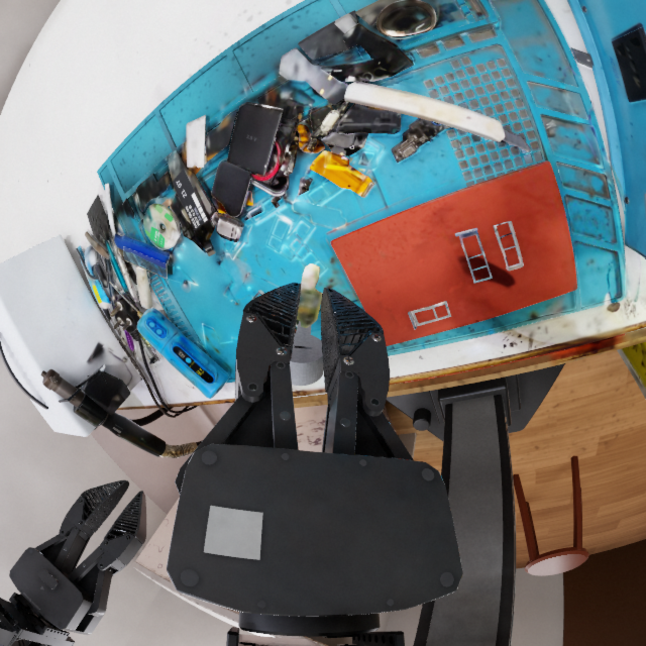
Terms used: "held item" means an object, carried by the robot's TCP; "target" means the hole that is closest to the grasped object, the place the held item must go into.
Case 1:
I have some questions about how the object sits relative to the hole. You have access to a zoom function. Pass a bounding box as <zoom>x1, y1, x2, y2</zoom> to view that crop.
<zoom>270, 240, 400, 370</zoom>
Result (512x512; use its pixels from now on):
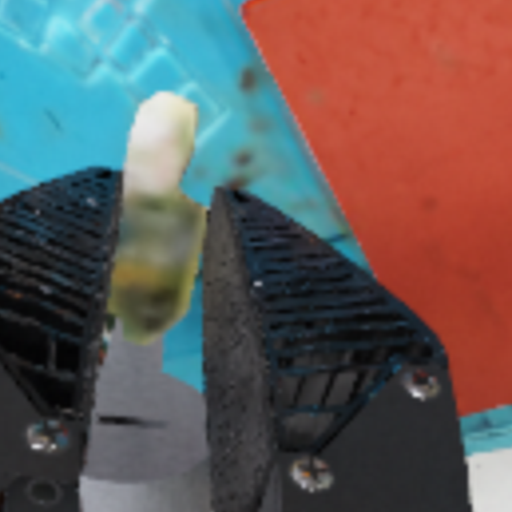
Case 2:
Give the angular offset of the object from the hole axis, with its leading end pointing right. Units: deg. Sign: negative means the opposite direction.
0
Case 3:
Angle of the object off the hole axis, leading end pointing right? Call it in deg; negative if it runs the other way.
0
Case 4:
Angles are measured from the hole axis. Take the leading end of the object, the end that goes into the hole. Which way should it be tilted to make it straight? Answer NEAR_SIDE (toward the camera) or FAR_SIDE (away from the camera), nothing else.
FAR_SIDE
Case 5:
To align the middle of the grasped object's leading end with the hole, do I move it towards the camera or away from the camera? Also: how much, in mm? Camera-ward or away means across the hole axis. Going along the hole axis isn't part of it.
3.4 mm away
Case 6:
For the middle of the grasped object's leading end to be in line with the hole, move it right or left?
Left
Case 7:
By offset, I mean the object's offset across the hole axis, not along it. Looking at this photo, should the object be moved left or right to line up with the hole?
It should be moved left.
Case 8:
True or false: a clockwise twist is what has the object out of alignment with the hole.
False
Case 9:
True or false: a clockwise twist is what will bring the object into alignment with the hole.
True
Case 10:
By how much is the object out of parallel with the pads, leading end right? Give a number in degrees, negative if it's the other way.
7
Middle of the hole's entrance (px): [122, 420]
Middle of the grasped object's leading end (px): [140, 344]
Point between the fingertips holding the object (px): [164, 197]
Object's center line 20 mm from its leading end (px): [148, 238]
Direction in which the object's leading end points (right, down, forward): [-0.09, 0.86, 0.50]
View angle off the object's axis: 59°
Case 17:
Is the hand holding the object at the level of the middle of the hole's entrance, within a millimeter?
No
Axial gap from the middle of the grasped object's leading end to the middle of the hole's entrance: 18.8 mm
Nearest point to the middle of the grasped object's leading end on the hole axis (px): [127, 332]
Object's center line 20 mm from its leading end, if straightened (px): [147, 240]
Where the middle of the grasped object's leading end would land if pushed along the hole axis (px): [135, 433]
